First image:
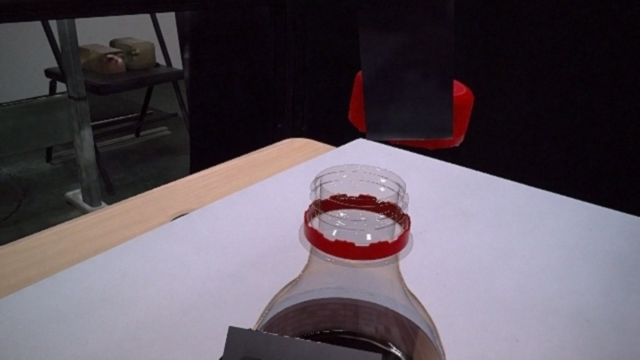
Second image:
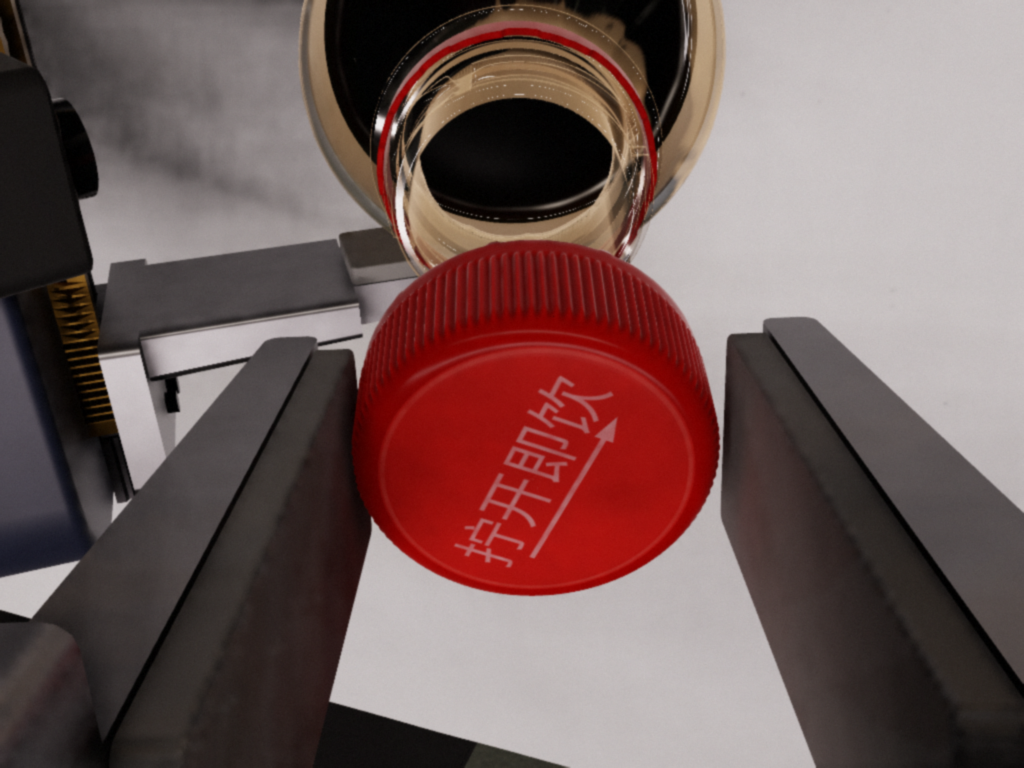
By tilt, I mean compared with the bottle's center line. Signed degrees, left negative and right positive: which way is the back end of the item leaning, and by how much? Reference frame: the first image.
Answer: +6°

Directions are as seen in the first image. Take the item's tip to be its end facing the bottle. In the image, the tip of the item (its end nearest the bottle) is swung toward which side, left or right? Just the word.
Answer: left

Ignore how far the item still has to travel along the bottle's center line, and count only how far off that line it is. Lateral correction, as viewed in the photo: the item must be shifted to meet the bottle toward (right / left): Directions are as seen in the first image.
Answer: Left

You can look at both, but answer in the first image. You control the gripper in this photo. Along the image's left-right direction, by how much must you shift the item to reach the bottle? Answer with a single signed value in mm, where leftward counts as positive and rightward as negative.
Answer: +10.4 mm
